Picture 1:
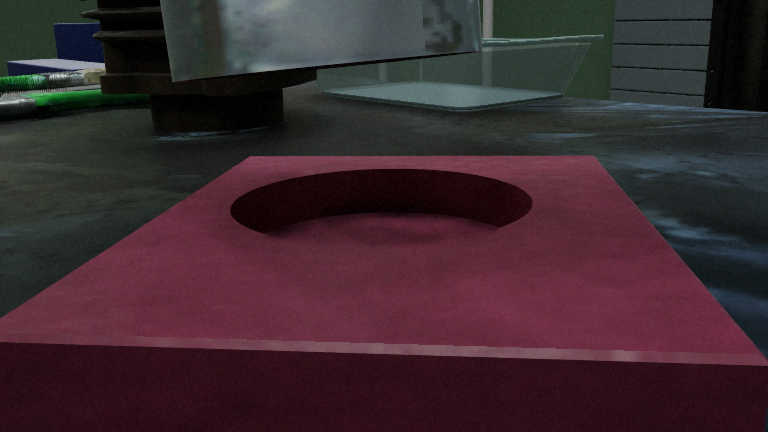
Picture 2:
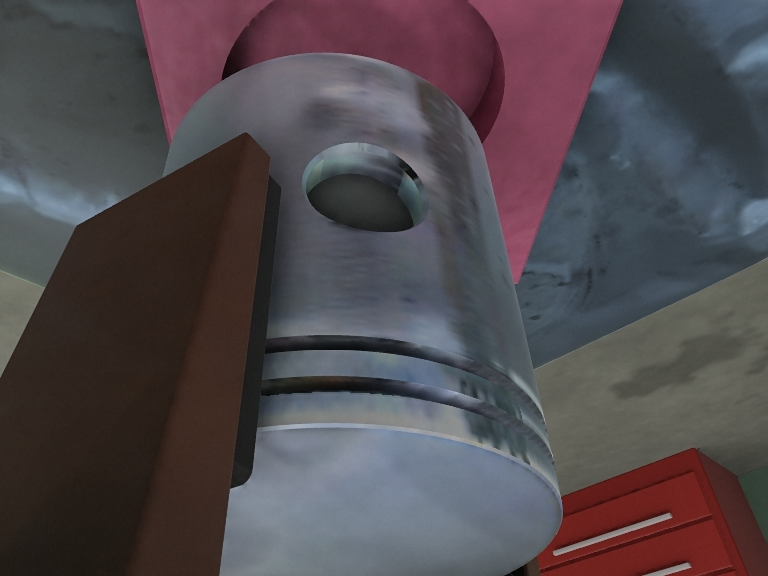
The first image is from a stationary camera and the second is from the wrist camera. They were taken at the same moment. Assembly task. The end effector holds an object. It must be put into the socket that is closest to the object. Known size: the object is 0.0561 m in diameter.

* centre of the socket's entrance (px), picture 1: x=381, y=199
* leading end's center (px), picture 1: x=329, y=66
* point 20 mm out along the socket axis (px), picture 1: x=378, y=94
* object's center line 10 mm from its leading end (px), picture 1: x=323, y=11
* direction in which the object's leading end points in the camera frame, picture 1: [0.10, 0.98, 0.20]
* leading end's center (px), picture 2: x=330, y=196
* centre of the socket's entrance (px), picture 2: x=365, y=106
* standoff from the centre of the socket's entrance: 25.1 mm
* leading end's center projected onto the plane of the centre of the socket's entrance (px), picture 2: x=320, y=106
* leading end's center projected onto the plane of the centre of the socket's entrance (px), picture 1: x=335, y=198
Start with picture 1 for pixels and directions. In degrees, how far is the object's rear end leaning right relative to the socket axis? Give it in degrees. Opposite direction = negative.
-4
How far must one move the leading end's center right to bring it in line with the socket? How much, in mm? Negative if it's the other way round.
+8.9
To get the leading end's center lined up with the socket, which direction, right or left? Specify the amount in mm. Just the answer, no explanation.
right, 8.9 mm
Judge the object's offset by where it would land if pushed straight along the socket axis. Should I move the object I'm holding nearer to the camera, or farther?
I should move it nearer.
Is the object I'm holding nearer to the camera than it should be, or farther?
It's farther than it should be.
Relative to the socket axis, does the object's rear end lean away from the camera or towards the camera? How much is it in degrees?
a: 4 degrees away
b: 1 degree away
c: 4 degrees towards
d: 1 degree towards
a
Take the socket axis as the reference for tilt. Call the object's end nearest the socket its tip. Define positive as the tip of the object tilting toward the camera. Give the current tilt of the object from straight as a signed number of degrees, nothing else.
4
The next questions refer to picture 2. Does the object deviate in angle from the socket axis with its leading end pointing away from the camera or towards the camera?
away
